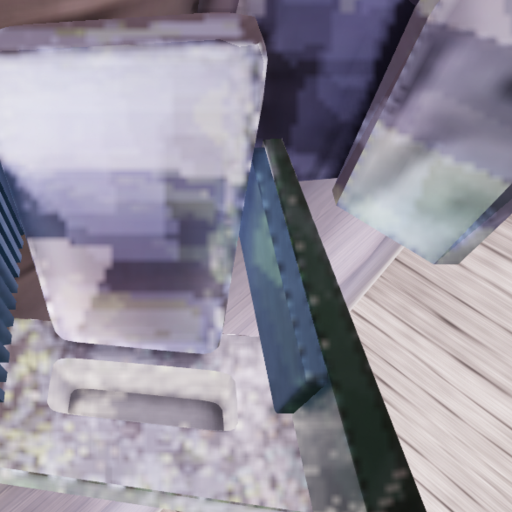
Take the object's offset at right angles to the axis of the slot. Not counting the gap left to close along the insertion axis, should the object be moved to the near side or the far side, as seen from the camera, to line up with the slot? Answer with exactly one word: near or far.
near
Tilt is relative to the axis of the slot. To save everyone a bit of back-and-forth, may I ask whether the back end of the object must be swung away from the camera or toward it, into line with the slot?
Toward
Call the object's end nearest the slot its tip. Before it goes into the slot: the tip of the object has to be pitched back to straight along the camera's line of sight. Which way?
Away from the lens
